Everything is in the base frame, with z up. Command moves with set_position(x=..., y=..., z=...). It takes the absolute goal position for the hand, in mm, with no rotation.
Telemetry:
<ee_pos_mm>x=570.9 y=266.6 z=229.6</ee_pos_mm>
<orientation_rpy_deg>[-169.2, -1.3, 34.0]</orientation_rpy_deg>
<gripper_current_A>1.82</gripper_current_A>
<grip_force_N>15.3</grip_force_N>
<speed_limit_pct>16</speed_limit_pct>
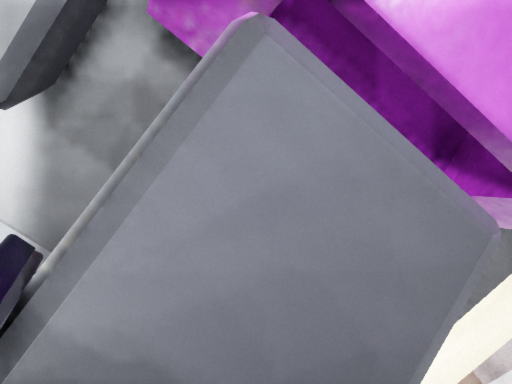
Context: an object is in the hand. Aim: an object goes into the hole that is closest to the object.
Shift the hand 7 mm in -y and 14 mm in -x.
set_position(x=556.9, y=259.6, z=229.6)
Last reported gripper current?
1.82 A
